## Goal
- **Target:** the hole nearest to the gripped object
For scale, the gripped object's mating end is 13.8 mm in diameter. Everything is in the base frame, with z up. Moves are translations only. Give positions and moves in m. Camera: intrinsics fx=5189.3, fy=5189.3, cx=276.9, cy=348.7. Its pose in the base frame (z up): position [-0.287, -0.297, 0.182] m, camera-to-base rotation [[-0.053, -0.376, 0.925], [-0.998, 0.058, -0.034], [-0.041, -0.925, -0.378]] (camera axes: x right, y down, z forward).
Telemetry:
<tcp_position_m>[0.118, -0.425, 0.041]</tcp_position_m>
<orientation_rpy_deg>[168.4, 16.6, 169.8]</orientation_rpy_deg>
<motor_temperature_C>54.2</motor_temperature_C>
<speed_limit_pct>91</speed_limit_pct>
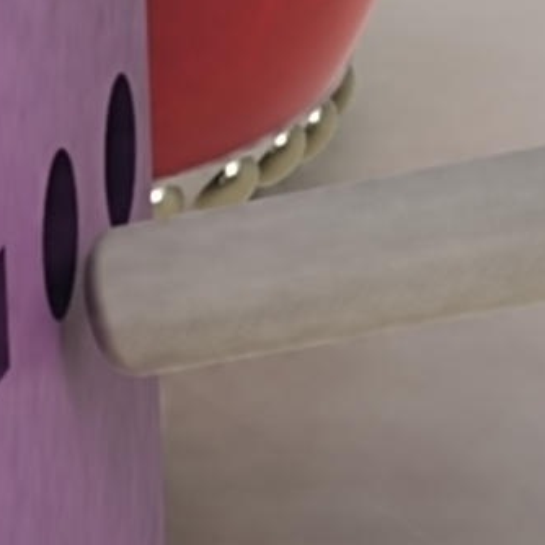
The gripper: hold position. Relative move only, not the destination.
[0.000, 0.000, 0.000]
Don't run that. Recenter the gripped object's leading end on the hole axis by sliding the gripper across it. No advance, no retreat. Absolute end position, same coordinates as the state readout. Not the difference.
[0.117, -0.425, 0.048]
